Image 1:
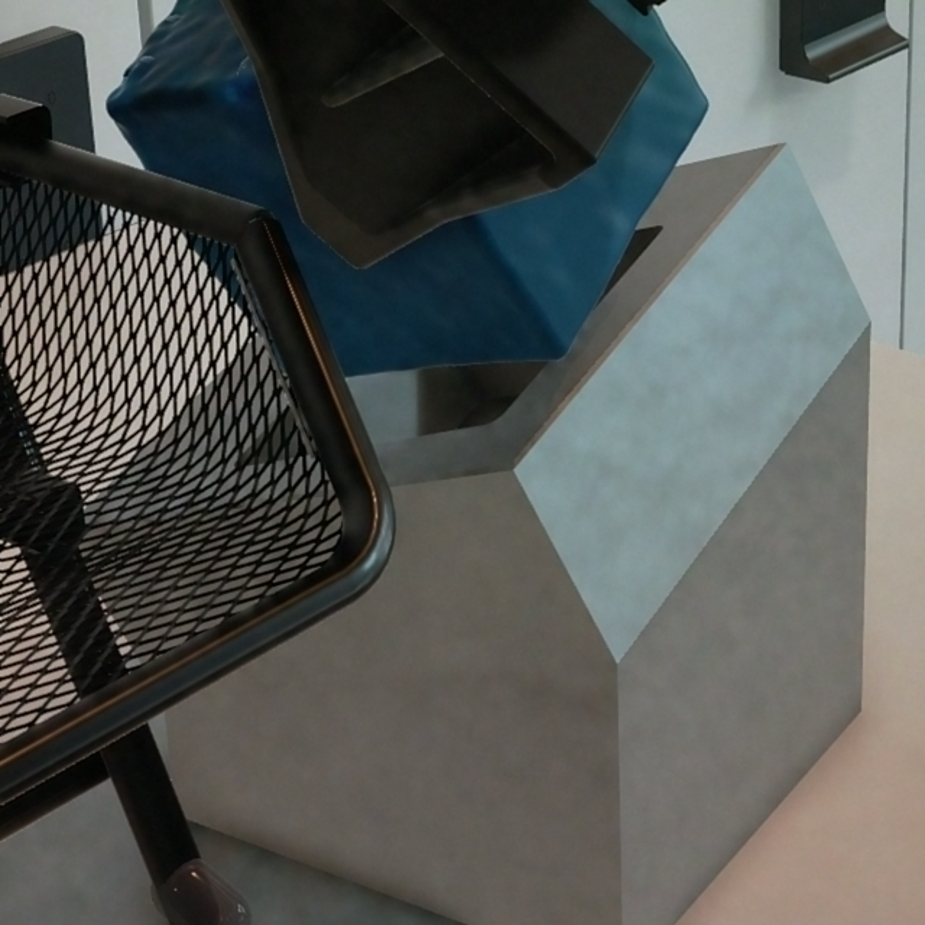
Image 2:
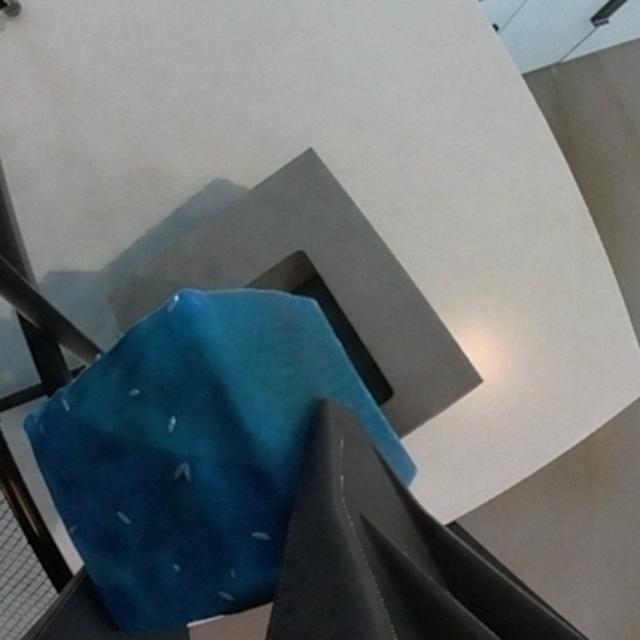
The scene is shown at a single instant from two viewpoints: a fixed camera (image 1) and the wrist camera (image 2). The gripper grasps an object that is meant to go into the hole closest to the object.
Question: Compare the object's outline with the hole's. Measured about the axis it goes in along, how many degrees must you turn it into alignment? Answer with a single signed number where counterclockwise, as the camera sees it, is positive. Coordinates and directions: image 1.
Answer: +3 degrees

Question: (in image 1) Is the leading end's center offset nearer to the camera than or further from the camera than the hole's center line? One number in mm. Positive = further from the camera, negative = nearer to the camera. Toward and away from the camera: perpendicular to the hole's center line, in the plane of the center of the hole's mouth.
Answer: -17
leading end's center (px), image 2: (279, 433)
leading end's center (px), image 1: (498, 243)
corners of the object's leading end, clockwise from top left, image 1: (440, 130), (716, 101), (566, 373), (282, 383)
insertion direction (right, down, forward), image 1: [0.44, 0.81, 0.38]
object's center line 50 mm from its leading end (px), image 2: (169, 479)
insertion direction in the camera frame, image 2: [0.32, 0.34, 0.88]

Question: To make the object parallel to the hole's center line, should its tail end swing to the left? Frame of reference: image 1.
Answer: no

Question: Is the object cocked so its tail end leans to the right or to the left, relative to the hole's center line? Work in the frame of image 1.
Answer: left
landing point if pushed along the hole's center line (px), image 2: (296, 432)
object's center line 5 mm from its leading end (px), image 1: (484, 221)
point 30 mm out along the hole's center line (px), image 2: (231, 358)
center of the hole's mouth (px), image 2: (267, 369)
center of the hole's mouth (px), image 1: (448, 345)
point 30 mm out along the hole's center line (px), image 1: (368, 195)
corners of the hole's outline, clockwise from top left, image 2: (158, 344), (301, 246), (398, 393), (233, 493)

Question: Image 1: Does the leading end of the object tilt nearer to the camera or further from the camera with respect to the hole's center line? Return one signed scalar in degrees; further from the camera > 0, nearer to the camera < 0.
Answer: 13

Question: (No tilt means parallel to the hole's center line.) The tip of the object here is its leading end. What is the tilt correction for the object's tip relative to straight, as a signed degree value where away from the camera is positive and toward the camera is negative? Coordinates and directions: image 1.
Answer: -13°
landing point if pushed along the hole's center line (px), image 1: (545, 333)
